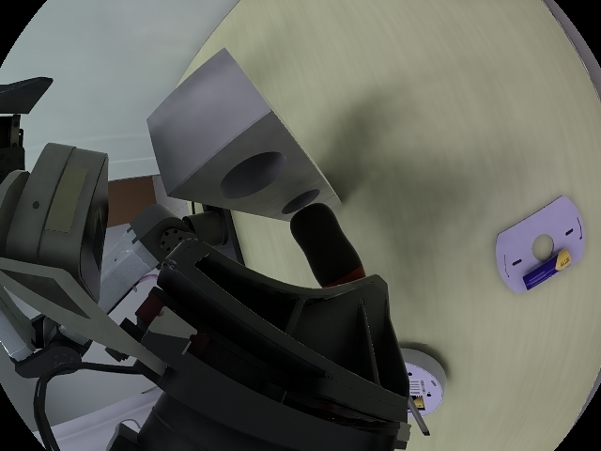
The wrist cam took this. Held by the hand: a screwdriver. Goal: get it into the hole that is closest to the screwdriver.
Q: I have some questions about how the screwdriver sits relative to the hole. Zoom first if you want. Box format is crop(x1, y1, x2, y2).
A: crop(240, 130, 390, 280)
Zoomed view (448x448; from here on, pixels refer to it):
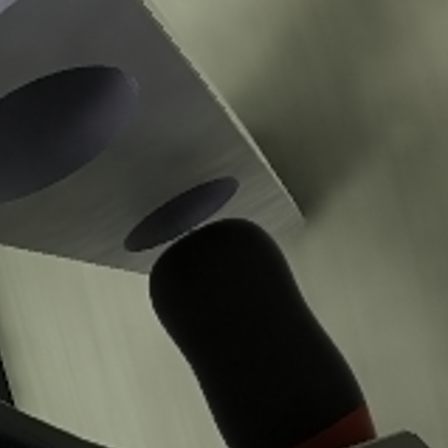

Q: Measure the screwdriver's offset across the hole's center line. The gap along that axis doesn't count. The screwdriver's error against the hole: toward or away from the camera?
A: Toward

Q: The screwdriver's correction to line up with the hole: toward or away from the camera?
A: Away

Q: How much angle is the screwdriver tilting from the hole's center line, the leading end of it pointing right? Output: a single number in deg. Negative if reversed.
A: +1
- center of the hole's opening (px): (181, 215)
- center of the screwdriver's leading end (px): (193, 237)
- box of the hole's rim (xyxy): [123, 177, 238, 252]
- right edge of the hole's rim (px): (239, 181)
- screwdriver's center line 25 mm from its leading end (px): (250, 339)
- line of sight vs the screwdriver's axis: 76 degrees
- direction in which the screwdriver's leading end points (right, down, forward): [-0.48, -0.86, 0.19]
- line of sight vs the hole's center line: 74 degrees
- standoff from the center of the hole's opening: 8 mm
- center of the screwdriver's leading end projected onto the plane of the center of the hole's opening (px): (175, 207)
